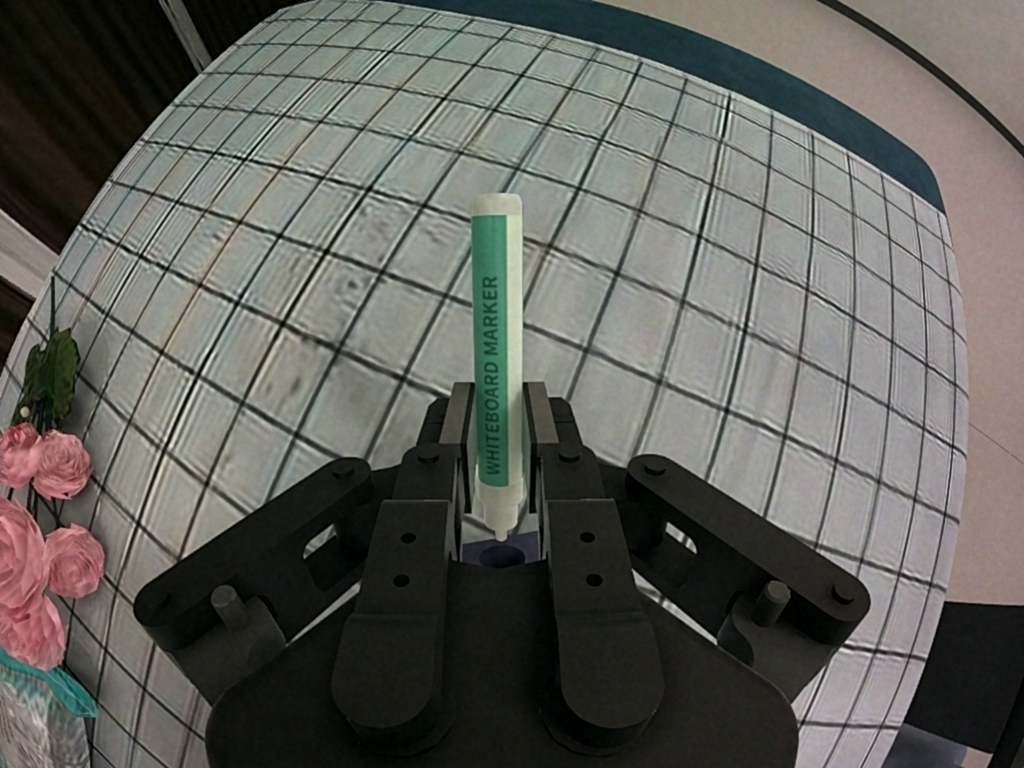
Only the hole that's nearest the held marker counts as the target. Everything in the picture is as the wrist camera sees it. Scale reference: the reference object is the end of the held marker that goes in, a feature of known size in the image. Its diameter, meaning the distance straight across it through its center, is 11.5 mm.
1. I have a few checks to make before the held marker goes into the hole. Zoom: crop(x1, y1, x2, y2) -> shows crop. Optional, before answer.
crop(380, 450, 560, 630)
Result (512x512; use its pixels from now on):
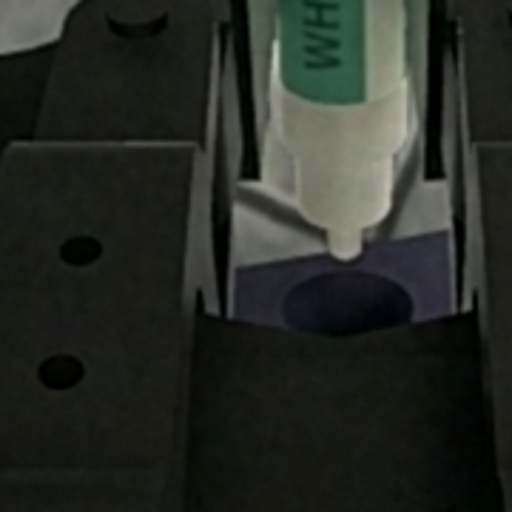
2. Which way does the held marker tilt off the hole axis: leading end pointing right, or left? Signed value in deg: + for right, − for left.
0.1
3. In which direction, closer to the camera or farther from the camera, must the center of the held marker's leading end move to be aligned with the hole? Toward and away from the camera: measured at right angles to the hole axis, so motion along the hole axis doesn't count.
closer
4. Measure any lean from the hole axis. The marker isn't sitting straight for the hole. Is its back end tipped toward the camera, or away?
Toward
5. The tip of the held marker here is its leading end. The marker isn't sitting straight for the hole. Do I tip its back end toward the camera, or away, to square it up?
Away
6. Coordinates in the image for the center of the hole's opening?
(347, 308)
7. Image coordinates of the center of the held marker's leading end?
(345, 261)
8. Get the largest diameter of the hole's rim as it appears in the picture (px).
132
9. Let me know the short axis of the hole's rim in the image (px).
78
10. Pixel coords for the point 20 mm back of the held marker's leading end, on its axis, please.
(342, 127)
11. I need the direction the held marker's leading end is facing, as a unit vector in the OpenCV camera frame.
[0.00, 0.95, 0.31]
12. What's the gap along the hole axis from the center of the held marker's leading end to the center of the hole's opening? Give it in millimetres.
2.3 mm
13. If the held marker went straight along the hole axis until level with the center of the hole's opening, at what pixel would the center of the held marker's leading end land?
(345, 275)
